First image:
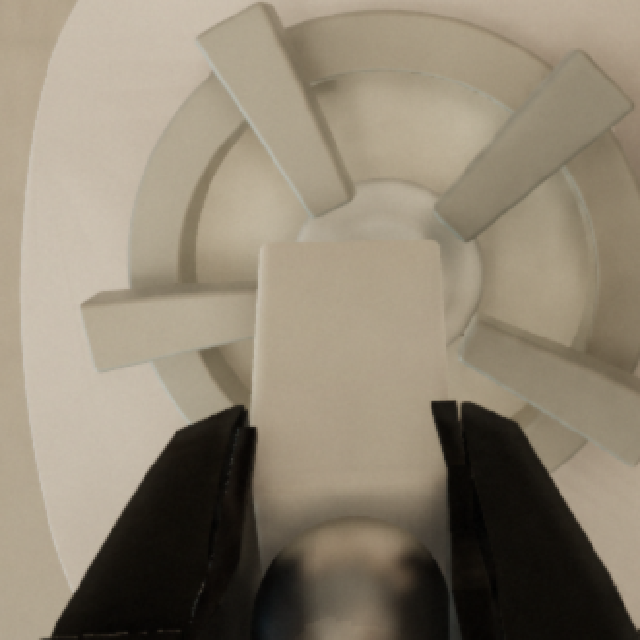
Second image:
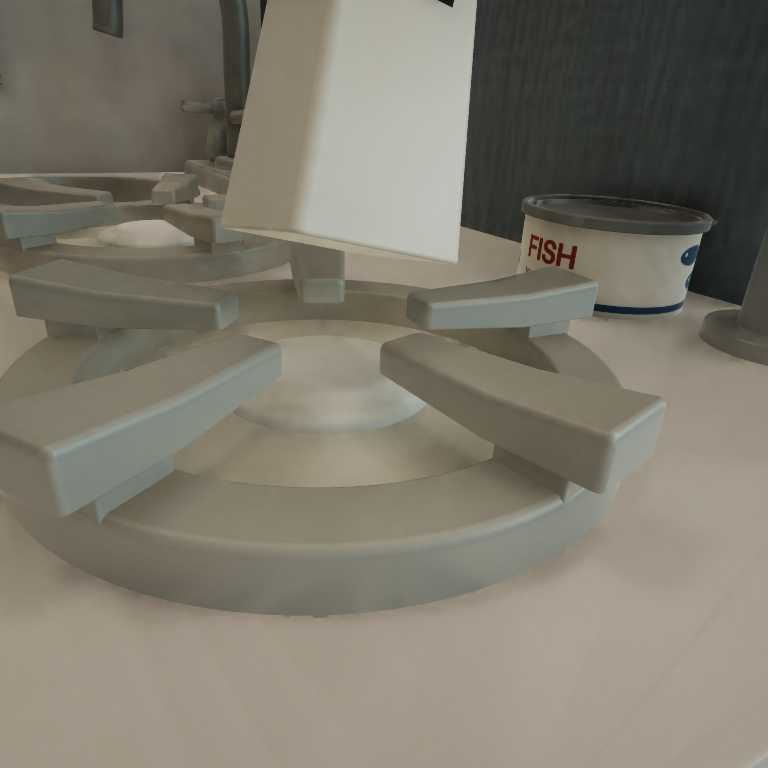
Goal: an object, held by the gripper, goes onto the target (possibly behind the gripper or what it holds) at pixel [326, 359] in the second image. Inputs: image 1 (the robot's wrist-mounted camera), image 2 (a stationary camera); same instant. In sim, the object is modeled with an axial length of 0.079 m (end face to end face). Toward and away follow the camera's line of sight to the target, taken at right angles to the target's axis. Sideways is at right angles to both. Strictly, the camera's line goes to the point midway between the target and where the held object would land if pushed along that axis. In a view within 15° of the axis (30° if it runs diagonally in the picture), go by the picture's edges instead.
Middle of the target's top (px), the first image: (384, 280)
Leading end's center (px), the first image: (351, 316)
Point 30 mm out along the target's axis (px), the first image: (369, 324)
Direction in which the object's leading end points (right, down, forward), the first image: [-0.07, -0.39, 0.92]
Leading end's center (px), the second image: (335, 245)
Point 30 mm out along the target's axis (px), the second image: (326, 223)
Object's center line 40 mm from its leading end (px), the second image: (366, 31)
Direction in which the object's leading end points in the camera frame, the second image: [-0.16, 0.97, 0.18]
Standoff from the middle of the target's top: 26 mm
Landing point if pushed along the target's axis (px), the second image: (334, 365)
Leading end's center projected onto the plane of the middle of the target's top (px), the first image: (367, 278)
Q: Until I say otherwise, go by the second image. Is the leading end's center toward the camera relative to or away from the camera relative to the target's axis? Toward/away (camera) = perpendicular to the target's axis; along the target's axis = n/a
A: Toward
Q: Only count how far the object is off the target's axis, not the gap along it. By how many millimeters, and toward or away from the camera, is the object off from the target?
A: 4 mm toward the camera.
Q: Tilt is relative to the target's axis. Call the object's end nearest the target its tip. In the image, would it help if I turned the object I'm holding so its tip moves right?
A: Yes
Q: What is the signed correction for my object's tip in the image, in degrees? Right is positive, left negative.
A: 8°
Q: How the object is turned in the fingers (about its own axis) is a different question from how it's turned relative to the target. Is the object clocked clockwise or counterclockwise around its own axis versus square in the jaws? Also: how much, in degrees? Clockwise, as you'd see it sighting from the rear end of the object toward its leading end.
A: Clockwise, 1°
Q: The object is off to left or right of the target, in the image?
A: Right
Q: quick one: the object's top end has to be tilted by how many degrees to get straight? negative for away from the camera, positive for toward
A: +14°
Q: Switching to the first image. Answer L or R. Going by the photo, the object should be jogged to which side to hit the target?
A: R
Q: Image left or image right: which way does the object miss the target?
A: Image left
